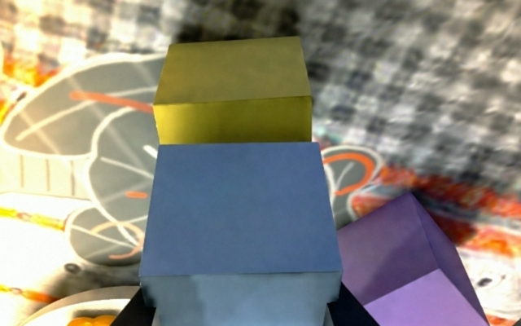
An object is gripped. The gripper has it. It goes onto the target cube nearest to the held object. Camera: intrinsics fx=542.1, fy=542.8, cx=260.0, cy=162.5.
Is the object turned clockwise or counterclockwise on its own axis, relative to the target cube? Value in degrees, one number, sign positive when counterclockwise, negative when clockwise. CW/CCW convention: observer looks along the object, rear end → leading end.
-4
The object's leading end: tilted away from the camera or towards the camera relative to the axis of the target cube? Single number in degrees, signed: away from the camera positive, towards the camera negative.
-6
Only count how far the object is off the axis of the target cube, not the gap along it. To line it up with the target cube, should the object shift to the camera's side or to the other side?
the camera's side
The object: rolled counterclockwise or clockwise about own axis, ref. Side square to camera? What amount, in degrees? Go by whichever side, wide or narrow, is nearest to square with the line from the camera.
0°
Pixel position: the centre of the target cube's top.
[238, 163]
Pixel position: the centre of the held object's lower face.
[240, 199]
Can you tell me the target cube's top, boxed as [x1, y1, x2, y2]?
[151, 94, 312, 222]
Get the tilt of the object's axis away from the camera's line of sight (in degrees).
46
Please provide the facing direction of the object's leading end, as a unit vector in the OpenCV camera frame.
[-0.04, -0.67, 0.74]
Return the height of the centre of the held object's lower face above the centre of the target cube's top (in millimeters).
12
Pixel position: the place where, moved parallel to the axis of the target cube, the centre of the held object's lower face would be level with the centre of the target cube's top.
[240, 181]
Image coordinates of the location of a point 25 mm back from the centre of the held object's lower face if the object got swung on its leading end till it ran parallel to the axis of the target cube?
[240, 243]
